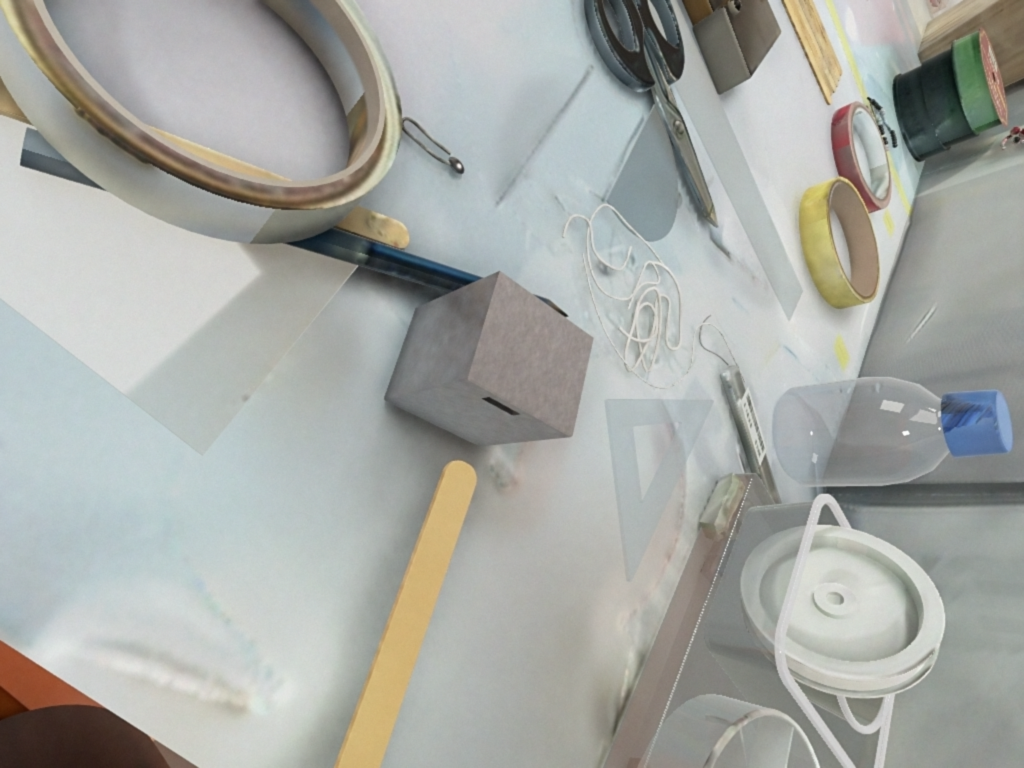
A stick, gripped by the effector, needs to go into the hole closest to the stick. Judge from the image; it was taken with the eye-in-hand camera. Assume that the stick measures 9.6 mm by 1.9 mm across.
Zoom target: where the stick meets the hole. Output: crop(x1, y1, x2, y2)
crop(360, 360, 610, 610)
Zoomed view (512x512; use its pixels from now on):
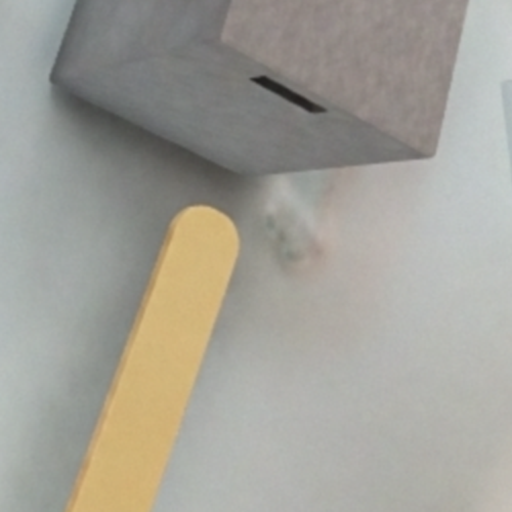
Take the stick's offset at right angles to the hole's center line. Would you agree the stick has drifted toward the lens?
No
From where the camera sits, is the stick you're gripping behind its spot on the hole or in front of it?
Behind
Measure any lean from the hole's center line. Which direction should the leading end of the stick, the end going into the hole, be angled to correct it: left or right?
left
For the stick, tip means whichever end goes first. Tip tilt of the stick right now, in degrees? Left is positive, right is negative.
-4°
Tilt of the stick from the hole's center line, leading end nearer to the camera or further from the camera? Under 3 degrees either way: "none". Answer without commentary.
none
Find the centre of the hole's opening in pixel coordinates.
(289, 95)
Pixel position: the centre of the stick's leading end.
(214, 211)
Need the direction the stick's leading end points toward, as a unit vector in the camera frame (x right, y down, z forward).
[0.29, -0.87, 0.40]
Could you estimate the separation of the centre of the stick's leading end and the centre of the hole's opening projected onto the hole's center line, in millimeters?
15.0
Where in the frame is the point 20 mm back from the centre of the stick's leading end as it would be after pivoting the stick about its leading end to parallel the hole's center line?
(169, 370)
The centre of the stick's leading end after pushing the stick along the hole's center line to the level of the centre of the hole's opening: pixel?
(245, 101)
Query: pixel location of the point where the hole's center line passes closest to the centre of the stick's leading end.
(258, 209)
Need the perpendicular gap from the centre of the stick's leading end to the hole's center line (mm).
8.4
